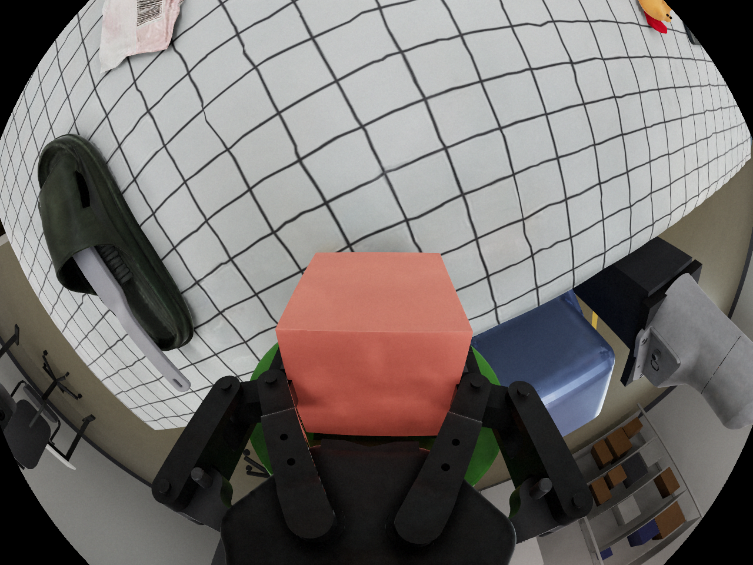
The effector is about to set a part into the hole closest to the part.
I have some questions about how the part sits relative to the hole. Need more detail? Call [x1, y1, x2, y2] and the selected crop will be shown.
[250, 180, 530, 460]
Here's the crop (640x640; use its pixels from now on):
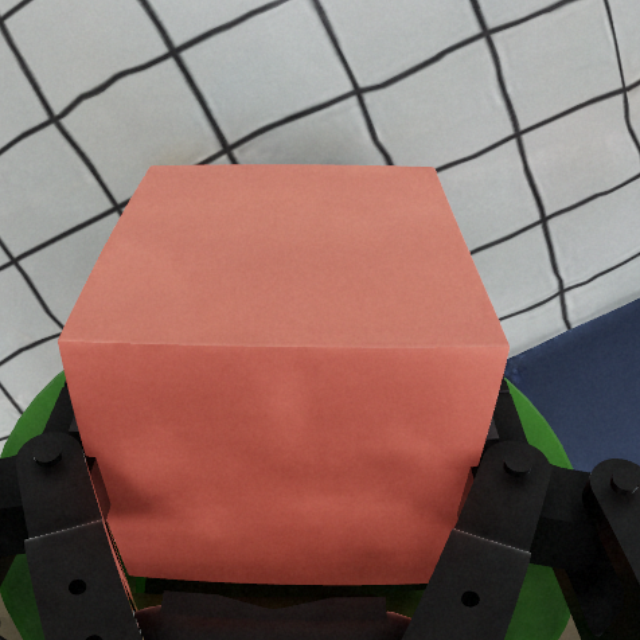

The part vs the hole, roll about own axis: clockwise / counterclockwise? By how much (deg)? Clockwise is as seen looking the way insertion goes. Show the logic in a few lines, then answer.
Across its leading end, its midline runs from (154, 463) to (421, 468)
Matched to the hole, that would run from (153, 471) to (419, 461)
So it's rolled about 4° clockwise
Answer: Clockwise, 4 deg

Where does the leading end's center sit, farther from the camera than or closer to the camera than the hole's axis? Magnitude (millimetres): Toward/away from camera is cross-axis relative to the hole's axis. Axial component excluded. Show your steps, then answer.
Leading end at (287, 469), hole at (292, 472)
Gap along the axis ≈ 2.1 mm
Pushed straight in, it lands at (286, 474)
Its miss has a component of 2.8 px closer to the camera
Scale that way ≈ 2.93 px/mm
Offset = 2.8 / 2.93 = 1.0 mm
Answer: Closer, 1.0 mm

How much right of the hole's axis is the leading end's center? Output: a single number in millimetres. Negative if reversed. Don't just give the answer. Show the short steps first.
Leading end at (287, 469), hole at (292, 472)
Gap along the axis ≈ 2.1 mm
Pushed straight in, it lands at (286, 474)
Its miss has a component of 5.1 px left
Scale that way ≈ 3.89 px/mm
Offset = 5.1 / 3.89 = 1.3 mm
Answer: -1.3

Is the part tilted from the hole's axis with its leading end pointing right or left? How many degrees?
Right, 3 deg

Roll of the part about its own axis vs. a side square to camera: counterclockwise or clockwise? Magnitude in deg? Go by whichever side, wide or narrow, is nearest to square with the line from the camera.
Clockwise, 3 deg

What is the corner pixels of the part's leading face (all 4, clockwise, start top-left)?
(176, 376), (406, 379), (438, 584), (128, 576)

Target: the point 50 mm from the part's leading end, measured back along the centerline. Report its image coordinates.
(284, 311)

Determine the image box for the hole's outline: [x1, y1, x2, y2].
[134, 375, 459, 593]

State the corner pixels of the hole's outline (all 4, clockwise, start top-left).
(165, 375), (403, 377), (459, 586), (134, 593)

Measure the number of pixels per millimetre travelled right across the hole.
3.9

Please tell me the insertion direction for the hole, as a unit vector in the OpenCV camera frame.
[-0.05, 0.87, 0.48]

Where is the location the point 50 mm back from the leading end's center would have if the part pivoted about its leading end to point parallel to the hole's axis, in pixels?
(298, 313)

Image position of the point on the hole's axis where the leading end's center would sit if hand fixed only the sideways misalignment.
(292, 467)

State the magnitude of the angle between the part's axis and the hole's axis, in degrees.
3 deg
